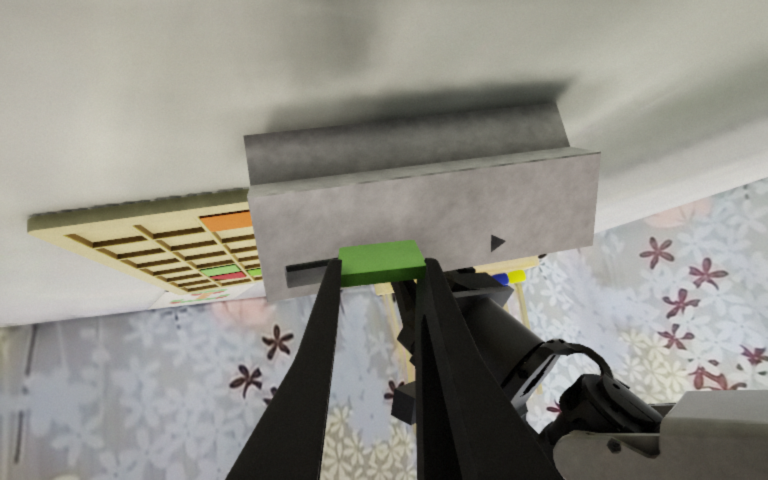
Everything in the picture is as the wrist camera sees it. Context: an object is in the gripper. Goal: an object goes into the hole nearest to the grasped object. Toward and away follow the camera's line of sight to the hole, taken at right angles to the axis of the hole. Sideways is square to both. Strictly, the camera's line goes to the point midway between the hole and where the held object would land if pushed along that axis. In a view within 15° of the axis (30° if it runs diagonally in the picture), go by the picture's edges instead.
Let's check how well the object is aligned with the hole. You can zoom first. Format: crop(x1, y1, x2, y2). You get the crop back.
crop(230, 60, 510, 340)
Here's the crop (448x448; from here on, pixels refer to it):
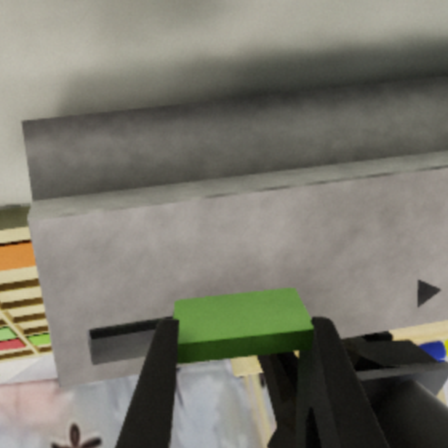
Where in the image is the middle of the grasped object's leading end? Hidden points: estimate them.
(235, 301)
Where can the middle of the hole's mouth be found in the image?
(156, 336)
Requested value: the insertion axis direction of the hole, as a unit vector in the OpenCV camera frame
[-0.23, -0.30, 0.92]
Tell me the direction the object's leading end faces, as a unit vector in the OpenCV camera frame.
[-0.08, -0.29, 0.95]
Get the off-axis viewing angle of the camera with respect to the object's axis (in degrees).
18
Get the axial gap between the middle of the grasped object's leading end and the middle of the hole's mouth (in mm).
11.2
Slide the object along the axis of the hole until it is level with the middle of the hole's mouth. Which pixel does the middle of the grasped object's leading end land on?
(224, 285)
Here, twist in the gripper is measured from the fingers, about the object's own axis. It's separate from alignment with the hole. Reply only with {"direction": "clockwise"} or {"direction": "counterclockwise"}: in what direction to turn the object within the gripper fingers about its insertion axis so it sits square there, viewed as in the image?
{"direction": "clockwise"}
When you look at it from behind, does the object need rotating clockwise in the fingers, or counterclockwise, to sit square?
clockwise
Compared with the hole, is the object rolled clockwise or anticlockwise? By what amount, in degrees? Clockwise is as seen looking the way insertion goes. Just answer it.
0 degrees
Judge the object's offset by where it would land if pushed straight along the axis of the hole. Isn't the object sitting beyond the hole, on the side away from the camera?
No
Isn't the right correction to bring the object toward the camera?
No
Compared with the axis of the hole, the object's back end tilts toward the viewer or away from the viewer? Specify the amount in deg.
5 degrees toward
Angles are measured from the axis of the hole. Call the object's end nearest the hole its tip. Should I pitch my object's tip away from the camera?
No.
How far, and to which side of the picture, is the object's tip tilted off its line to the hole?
8° to the right
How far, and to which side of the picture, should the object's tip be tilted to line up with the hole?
8° to the left
